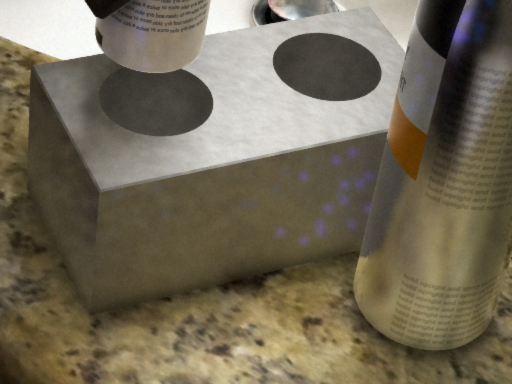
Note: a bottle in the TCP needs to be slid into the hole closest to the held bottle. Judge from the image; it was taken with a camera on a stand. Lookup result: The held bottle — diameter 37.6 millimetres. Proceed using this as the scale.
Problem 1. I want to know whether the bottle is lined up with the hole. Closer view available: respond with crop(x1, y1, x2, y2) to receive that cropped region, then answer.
crop(0, 0, 260, 260)
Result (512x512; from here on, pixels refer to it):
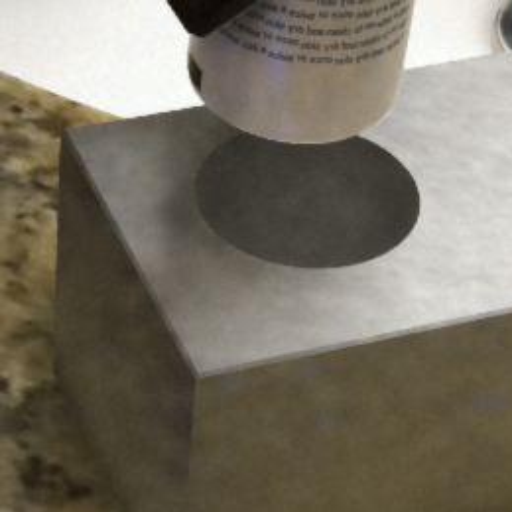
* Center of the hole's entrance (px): [307, 194]
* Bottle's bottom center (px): [291, 88]
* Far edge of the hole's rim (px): [314, 125]
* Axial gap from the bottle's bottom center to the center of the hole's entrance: 20.0 mm
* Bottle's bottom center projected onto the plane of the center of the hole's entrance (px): [282, 177]
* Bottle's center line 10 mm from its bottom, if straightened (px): [295, 42]

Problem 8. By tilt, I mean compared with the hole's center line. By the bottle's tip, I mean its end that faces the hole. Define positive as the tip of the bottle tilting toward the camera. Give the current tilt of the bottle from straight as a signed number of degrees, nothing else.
2

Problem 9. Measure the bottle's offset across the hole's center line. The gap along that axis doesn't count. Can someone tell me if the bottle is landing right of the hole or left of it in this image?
It's landing left of it.

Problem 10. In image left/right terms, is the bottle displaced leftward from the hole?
Yes

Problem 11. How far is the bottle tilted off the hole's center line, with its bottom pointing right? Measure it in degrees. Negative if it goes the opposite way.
-2

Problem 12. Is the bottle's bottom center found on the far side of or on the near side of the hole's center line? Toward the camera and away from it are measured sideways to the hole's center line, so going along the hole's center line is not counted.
Far side

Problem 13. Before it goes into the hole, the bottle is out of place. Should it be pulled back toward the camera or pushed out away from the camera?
Pulled back
